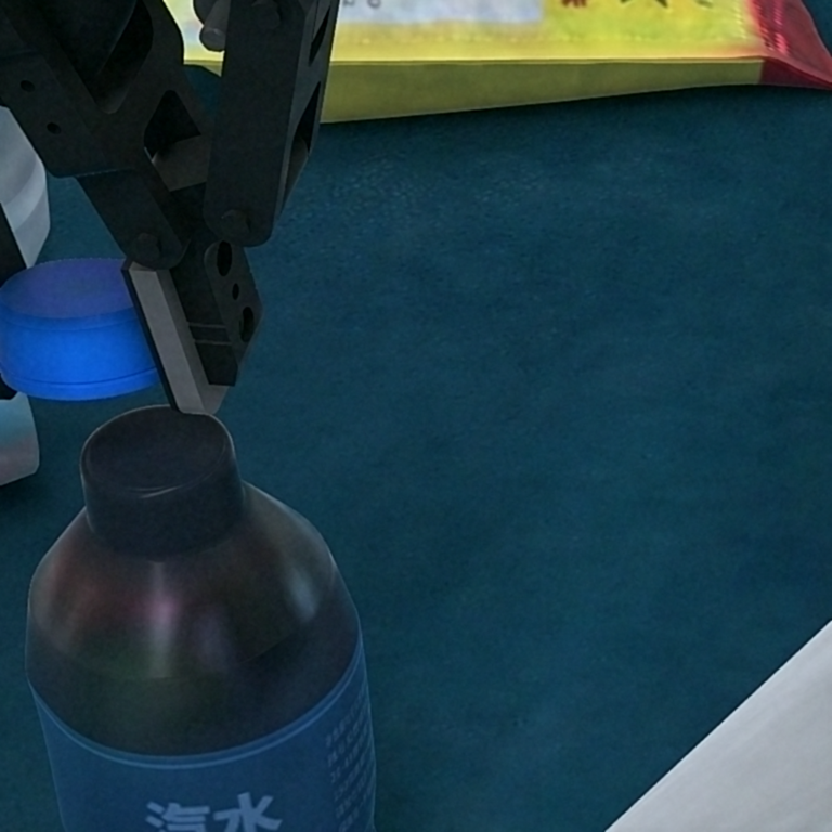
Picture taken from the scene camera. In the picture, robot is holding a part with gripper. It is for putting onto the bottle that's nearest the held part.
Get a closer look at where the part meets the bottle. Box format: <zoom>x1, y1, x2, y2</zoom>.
<zoom>0, 190, 430, 620</zoom>
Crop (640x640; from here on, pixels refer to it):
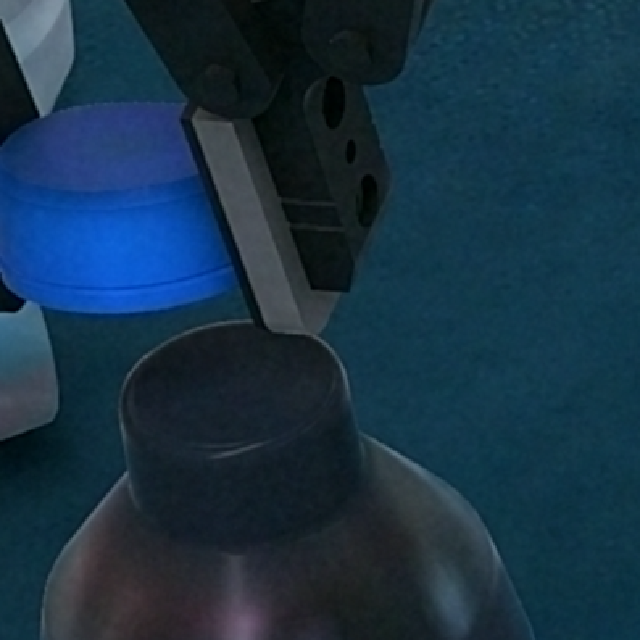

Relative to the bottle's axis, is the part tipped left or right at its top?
right

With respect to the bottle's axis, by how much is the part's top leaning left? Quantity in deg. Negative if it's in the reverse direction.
-3

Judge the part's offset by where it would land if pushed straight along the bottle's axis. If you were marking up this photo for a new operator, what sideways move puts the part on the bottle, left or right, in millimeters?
Right, 8 mm

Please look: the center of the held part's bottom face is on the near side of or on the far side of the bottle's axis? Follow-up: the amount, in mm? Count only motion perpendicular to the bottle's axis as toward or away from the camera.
7 mm to the far side

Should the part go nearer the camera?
Yes

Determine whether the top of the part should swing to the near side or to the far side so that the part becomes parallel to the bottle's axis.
near side

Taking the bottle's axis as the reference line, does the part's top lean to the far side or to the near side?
far side
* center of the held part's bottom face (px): (143, 257)
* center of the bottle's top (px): (229, 382)
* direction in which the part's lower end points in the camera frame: [0.08, 0.91, 0.40]
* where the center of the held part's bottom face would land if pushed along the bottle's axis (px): (162, 357)
